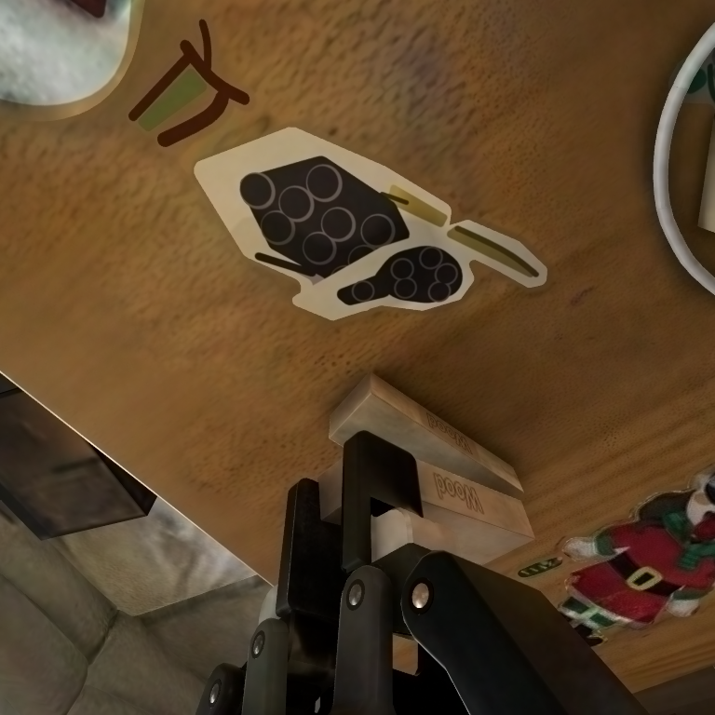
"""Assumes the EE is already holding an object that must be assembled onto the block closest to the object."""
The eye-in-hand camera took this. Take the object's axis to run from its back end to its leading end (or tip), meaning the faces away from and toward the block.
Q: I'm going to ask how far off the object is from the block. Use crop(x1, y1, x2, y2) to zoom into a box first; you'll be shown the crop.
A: crop(260, 260, 650, 650)
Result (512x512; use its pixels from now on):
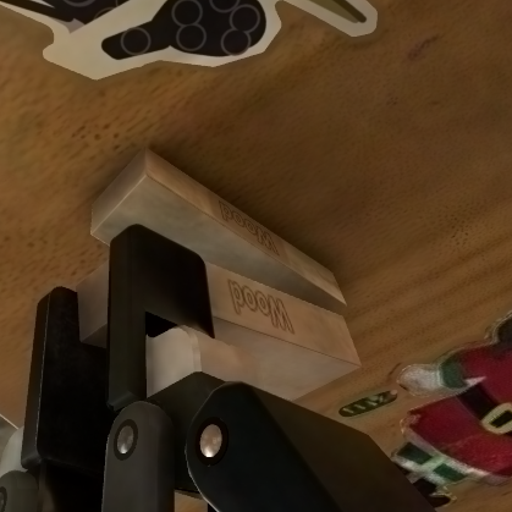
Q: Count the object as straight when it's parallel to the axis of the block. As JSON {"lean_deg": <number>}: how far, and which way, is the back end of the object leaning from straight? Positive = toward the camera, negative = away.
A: {"lean_deg": -18}
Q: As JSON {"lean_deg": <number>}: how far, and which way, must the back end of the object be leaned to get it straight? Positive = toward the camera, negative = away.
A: {"lean_deg": 18}
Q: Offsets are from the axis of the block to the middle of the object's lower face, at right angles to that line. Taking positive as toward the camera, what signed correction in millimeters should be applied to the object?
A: -2.7 mm
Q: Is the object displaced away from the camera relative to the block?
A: No
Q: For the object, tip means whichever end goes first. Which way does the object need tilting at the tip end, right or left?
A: Right
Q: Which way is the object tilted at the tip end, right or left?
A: Left
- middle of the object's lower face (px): (219, 301)
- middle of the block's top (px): (223, 271)
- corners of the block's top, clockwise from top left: (145, 172), (349, 305), (288, 354), (87, 235)
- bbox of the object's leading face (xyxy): [74, 234, 343, 351]
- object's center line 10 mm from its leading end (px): (228, 338)
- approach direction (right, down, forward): [-0.01, -0.47, 0.88]
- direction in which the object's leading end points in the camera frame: [-0.11, -0.71, 0.70]
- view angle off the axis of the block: 42°
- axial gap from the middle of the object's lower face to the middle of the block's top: 13.9 mm
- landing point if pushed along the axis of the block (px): (212, 266)
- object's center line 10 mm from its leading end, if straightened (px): (225, 331)
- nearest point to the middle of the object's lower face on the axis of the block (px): (231, 307)
